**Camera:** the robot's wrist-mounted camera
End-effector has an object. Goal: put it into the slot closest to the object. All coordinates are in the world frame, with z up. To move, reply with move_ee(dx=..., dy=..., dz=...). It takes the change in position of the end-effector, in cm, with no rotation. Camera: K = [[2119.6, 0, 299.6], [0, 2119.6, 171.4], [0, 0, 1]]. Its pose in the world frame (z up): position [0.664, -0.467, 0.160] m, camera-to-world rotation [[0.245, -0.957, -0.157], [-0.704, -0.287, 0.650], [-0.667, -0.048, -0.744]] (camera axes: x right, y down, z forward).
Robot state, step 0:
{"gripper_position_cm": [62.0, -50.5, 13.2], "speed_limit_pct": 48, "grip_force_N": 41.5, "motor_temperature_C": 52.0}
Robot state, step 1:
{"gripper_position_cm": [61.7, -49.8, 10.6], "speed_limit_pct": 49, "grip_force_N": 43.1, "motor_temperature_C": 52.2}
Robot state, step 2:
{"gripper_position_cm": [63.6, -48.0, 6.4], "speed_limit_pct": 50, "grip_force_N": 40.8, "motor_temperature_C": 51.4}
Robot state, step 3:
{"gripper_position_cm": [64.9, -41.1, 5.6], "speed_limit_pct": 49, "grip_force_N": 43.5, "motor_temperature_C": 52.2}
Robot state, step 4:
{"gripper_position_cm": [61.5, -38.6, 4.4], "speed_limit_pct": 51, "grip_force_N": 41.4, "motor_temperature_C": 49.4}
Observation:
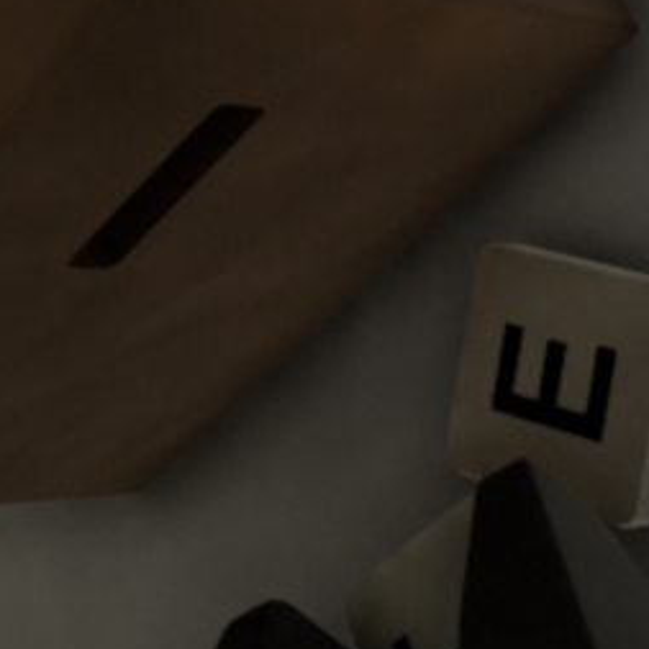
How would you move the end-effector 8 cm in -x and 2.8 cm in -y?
move_ee(dx=-8.0, dy=-2.8, dz=0.0)

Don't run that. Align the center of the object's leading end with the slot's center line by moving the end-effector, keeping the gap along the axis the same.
move_ee(dx=-0.1, dy=0.1, dz=0.8)
